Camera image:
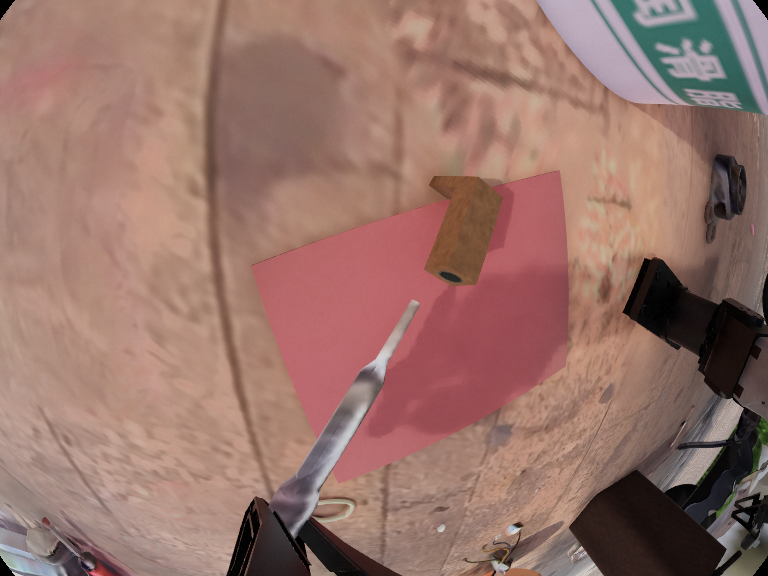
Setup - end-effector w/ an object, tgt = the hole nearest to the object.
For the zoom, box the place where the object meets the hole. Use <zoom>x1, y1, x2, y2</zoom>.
<zoom>350, 240, 530, 420</zoom>
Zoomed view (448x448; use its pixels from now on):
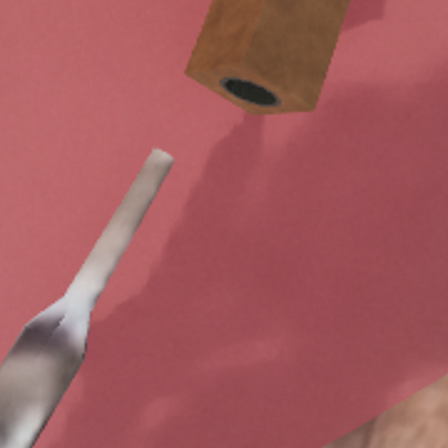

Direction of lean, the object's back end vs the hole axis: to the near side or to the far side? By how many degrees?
0°

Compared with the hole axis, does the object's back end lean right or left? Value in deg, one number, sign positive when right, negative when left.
-8

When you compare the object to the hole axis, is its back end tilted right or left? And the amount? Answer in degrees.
8° left

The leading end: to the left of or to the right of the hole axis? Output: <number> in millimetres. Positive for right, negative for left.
-9.7

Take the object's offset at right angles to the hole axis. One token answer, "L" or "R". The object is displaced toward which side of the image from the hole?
L

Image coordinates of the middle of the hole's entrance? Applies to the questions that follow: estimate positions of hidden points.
(250,92)

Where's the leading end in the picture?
(164,154)

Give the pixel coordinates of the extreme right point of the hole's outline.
(275,102)

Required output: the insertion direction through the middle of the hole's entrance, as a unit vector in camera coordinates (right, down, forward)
[0.38, -0.90, 0.22]

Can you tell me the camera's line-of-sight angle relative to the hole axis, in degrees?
71

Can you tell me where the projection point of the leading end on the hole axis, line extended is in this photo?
(219,176)

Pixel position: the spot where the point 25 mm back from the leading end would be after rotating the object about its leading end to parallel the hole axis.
(106,297)
